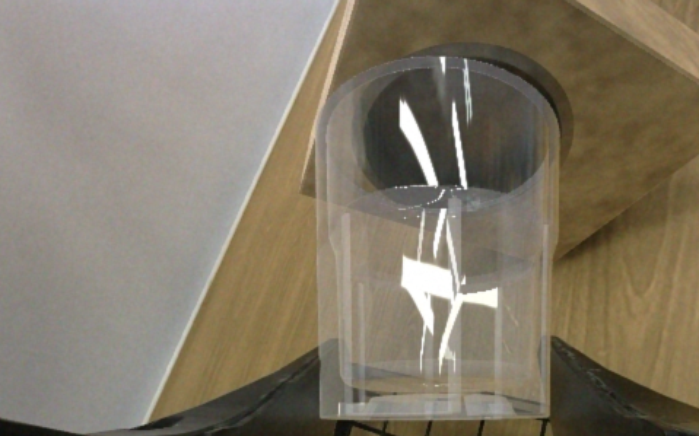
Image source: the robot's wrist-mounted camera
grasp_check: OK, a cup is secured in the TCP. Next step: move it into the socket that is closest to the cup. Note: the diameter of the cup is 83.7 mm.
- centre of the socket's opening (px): (461, 149)
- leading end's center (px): (438, 154)
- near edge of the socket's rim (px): (462, 56)
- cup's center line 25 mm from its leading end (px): (438, 217)
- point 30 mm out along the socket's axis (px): (464, 203)
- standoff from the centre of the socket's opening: 28.7 mm
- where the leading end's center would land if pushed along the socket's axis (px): (438, 101)
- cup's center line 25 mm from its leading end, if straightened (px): (438, 210)

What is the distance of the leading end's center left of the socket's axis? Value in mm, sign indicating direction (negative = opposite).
+9.3

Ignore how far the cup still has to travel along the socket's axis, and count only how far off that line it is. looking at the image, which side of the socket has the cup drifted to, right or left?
left

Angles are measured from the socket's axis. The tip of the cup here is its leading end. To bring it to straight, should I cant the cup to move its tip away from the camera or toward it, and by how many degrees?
Tip away from the camera, 10°

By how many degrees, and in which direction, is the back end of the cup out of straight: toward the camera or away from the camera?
10°, away from the camera

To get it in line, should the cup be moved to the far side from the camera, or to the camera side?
To the far side from the camera, 24.9 mm.

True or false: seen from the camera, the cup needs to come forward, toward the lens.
False

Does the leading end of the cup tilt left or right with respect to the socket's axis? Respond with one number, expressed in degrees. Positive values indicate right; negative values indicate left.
0
